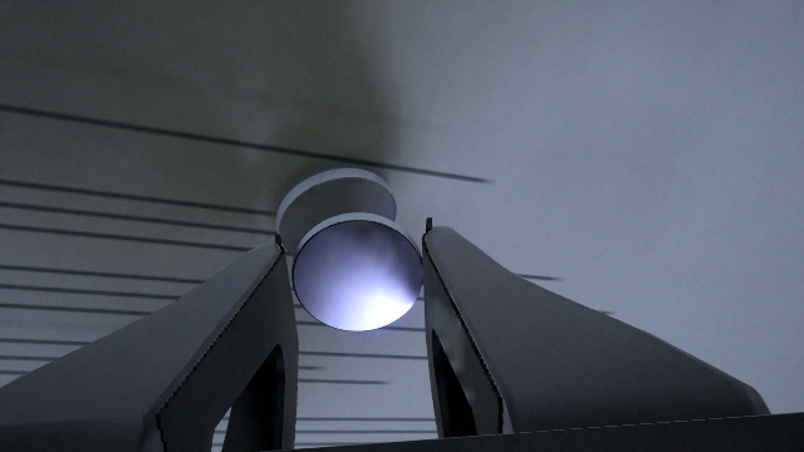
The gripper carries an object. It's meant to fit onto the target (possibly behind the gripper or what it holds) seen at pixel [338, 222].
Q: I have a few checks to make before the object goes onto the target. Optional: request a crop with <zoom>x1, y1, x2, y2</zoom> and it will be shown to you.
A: <zoom>210, 140, 460, 390</zoom>
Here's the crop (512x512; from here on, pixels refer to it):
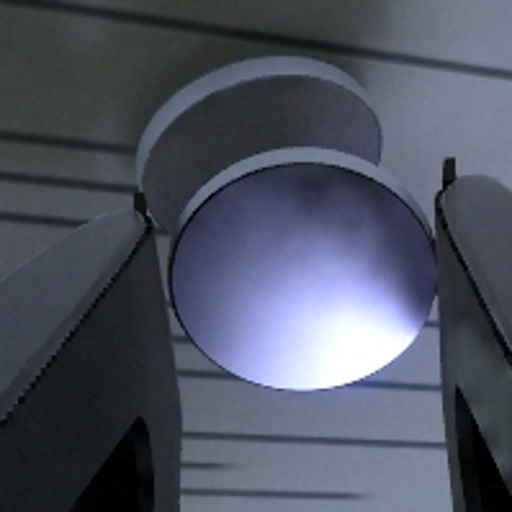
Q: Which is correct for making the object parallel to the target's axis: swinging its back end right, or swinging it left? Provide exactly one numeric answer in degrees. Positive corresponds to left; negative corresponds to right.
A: -9
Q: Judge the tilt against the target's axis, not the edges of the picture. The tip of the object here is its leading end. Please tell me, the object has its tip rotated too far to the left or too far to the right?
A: Too far to the right.
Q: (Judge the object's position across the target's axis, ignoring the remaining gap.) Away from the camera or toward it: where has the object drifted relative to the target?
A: Toward it
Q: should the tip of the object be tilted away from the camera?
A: no
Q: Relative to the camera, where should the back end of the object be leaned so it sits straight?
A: Away from the camera
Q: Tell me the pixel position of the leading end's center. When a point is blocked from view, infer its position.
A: (302, 259)
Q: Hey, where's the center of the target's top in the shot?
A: (263, 168)
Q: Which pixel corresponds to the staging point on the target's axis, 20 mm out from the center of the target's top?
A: (326, 357)
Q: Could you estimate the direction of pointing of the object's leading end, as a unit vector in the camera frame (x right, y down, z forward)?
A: [-0.06, -0.47, 0.88]
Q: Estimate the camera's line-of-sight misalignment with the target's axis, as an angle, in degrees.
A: 47°
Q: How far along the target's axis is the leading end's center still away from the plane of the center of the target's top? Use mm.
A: 12.3 mm
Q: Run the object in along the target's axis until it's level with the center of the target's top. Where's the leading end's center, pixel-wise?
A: (265, 146)
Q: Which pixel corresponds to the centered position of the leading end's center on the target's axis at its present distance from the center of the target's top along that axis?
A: (301, 280)
